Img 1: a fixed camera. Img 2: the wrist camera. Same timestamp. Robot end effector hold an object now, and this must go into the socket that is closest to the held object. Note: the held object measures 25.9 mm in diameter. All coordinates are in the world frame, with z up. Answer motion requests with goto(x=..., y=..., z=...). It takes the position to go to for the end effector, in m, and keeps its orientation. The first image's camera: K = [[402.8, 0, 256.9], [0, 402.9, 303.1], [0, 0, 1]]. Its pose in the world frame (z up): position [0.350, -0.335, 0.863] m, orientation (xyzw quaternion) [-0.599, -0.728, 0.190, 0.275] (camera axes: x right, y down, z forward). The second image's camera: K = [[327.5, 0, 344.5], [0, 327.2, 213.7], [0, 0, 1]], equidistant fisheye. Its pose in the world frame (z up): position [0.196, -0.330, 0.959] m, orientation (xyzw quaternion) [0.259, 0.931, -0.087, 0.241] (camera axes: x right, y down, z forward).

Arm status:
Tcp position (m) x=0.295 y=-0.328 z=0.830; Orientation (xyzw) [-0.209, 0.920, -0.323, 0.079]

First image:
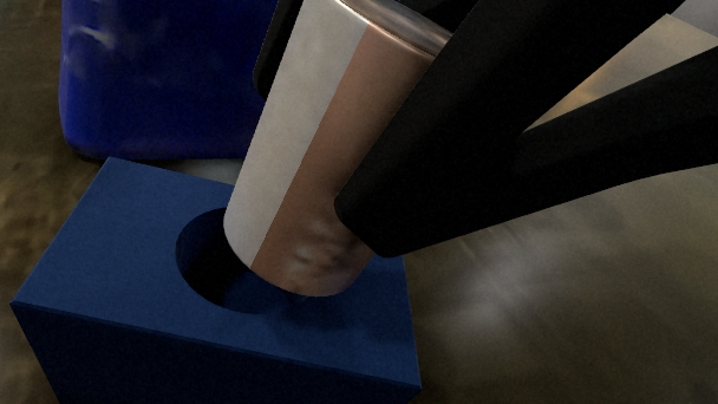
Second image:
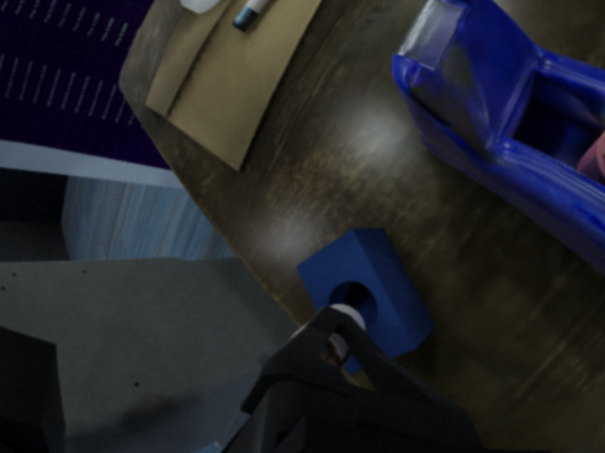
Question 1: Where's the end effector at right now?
x=0.295 y=-0.328 z=0.830
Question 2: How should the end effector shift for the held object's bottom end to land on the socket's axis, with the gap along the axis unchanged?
goto(x=0.290, y=-0.335, z=0.830)
